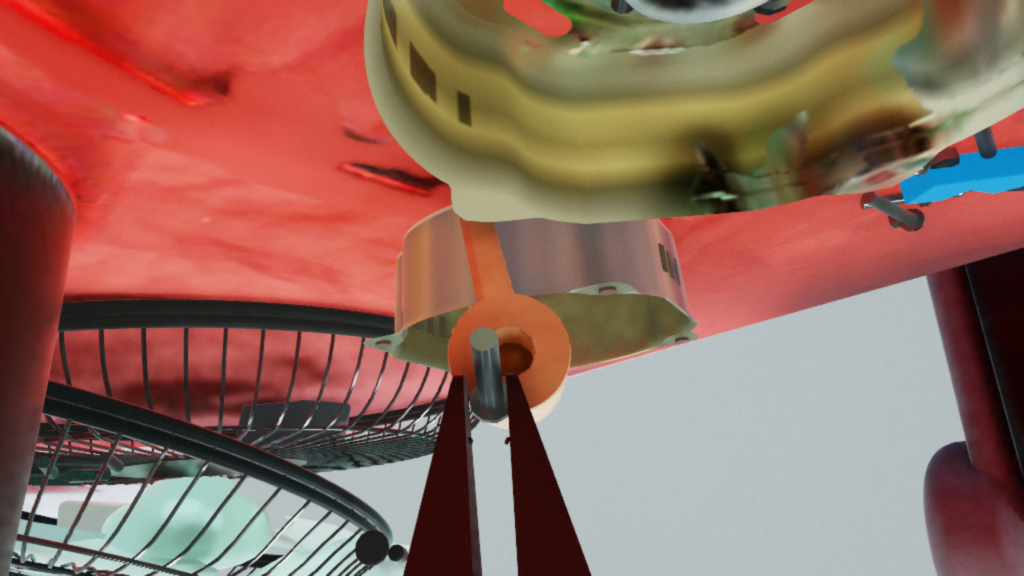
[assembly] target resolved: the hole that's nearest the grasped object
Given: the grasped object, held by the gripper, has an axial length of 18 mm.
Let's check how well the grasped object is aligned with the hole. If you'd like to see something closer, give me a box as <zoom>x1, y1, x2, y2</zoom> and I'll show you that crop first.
<zoom>320, 290, 590, 560</zoom>
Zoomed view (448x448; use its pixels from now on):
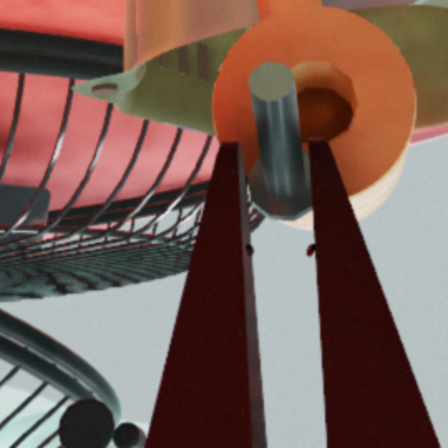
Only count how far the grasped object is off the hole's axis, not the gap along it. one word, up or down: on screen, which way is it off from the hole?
down
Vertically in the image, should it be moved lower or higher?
Higher
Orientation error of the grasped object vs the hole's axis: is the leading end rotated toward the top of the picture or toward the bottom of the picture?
Down
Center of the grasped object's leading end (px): (287, 195)
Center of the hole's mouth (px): (313, 101)
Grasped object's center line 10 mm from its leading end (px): (278, 135)
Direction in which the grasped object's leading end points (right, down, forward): [0.04, 0.60, 0.80]
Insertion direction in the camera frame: [0.02, 0.32, 0.95]
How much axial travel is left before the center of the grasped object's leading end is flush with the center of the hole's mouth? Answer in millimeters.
Can't tell exactly when looking along the axis: probably 1 to 12 mm. A side view would settle it.
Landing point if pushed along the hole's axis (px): (292, 209)
